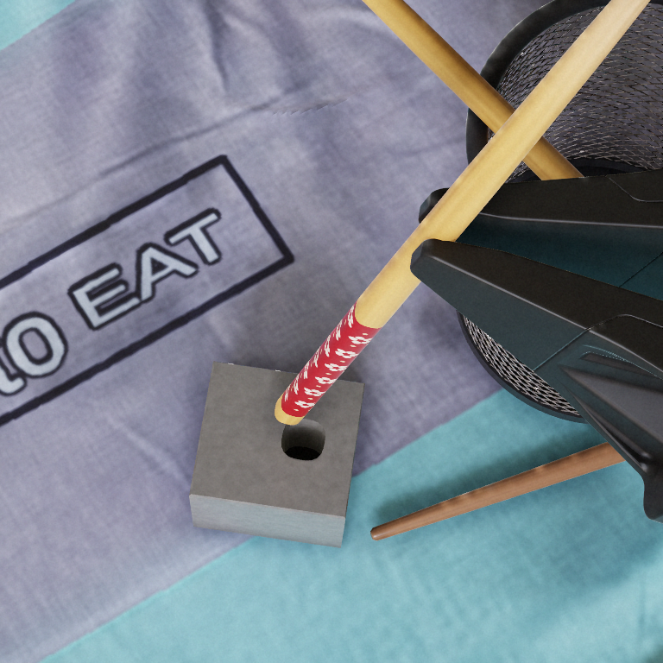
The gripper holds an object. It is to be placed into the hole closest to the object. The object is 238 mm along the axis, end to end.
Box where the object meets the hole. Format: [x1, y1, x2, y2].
[240, 360, 360, 480]
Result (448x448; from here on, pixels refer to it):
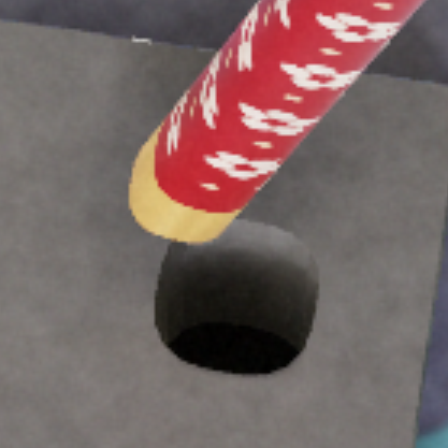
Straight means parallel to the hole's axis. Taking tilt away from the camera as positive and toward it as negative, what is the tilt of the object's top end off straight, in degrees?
-2°
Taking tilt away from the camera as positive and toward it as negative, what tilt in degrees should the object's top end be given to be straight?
+2°
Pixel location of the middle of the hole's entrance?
(236, 296)
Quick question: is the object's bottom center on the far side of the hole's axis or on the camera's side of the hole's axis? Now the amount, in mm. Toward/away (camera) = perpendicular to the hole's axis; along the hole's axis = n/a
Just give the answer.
5 mm to the far side
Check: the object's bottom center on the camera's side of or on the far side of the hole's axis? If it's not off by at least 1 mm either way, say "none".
far side
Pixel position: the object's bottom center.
(179, 193)
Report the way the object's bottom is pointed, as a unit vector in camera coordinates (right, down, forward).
[-0.24, 0.31, 0.92]
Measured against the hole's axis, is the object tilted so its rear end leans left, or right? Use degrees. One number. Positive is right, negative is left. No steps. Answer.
+12
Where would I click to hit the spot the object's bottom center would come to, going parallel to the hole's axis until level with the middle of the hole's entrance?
(177, 232)
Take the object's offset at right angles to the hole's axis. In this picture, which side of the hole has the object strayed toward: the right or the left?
It has strayed toward the left.
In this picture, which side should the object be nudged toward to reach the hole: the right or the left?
It should be nudged toward the right.
